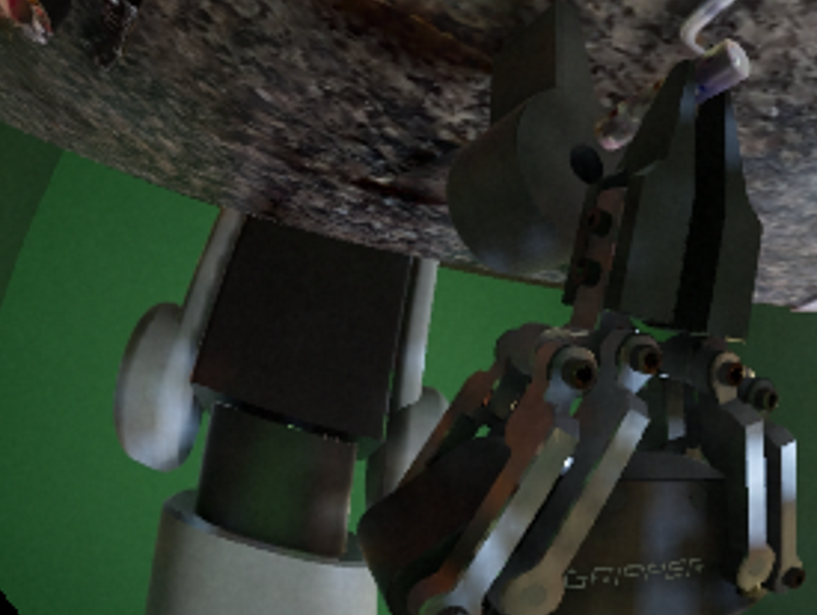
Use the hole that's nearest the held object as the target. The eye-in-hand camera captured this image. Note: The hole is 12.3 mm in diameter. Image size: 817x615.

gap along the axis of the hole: 8.0 mm
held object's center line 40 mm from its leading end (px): (722, 66)
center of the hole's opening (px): (586, 163)
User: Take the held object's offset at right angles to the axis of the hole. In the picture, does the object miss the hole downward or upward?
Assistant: It misses upward in the picture.
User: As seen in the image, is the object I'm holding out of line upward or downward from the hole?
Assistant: upward
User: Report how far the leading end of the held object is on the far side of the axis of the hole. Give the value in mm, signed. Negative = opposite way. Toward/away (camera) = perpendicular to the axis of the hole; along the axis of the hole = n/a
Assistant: 3.4
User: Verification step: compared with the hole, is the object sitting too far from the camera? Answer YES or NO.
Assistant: YES
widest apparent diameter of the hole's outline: 44 px
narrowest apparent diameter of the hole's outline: 30 px
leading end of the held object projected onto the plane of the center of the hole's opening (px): (585, 144)
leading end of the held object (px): (604, 133)
